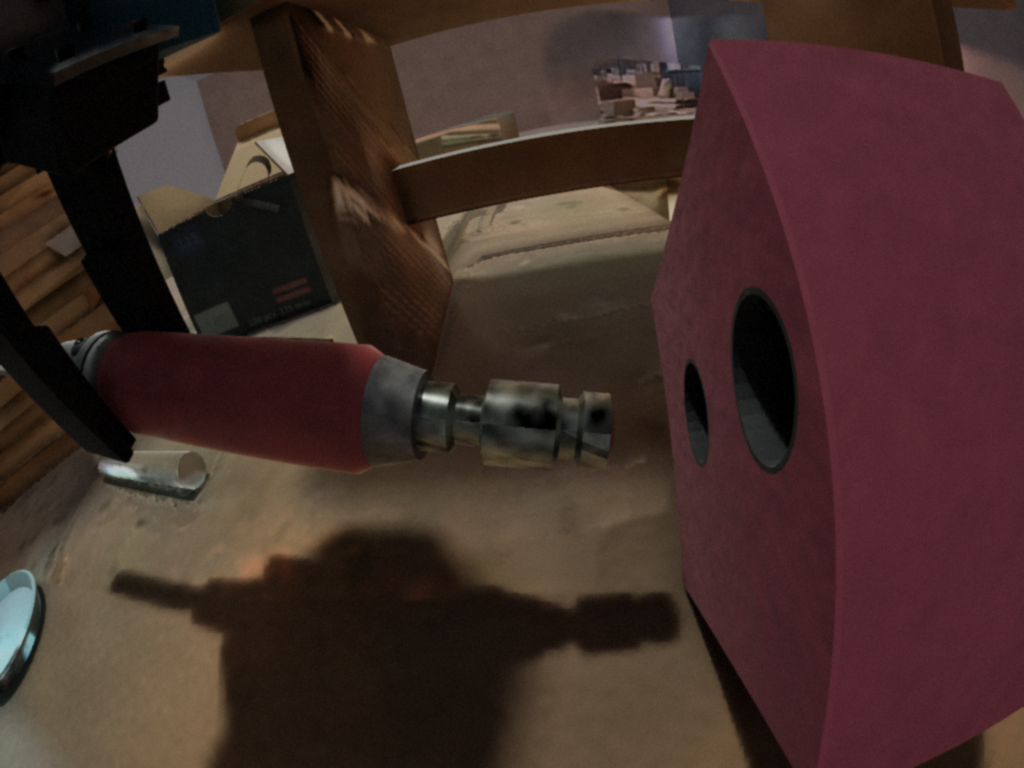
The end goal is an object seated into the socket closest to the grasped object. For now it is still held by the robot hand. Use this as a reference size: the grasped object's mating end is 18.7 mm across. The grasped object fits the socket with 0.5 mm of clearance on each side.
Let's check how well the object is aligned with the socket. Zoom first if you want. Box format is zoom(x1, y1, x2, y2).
zoom(180, 90, 760, 670)
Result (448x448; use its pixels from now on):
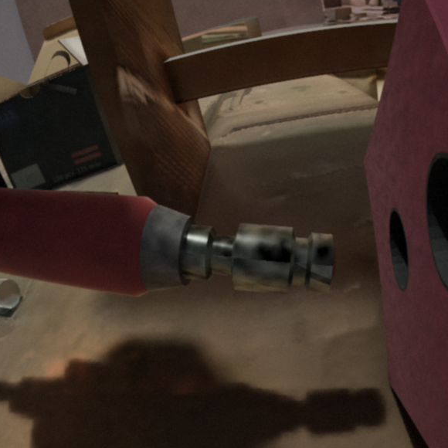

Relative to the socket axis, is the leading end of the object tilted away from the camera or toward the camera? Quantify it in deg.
away, 7°

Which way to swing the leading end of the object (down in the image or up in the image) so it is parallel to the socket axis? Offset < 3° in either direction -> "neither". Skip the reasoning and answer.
up

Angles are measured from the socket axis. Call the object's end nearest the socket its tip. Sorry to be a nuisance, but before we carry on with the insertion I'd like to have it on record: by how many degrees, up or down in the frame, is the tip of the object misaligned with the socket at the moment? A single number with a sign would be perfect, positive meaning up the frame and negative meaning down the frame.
-11°

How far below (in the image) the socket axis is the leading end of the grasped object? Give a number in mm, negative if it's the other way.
1.7

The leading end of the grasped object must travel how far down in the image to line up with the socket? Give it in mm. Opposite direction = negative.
-1.7
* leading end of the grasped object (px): (332, 264)
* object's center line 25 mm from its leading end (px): (234, 255)
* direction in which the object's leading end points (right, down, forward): [0.99, 0.08, -0.08]
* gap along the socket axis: 17.2 mm
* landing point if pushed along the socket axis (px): (398, 256)
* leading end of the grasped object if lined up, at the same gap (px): (332, 257)
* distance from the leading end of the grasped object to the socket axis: 1.7 mm
